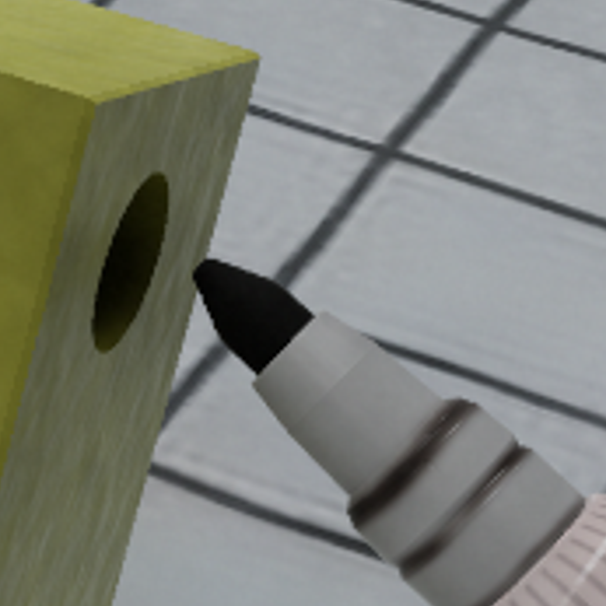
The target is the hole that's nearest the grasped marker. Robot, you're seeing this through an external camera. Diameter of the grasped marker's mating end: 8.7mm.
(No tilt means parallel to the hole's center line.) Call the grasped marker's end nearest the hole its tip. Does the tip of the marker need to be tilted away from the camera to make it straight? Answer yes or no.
yes

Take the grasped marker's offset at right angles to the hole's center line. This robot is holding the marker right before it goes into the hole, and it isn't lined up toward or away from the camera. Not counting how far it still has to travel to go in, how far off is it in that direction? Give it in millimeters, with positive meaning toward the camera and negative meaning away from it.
-2.2 mm

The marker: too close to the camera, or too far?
Too far

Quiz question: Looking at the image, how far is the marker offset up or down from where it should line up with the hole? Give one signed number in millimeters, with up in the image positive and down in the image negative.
+1.2 mm

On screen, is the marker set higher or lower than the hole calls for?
higher

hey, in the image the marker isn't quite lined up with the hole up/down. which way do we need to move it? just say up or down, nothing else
down

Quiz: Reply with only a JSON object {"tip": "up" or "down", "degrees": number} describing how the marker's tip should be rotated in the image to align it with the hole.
{"tip": "down", "degrees": 25}

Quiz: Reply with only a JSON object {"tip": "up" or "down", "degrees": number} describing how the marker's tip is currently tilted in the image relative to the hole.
{"tip": "up", "degrees": 25}

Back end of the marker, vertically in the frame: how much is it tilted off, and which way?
25°, down
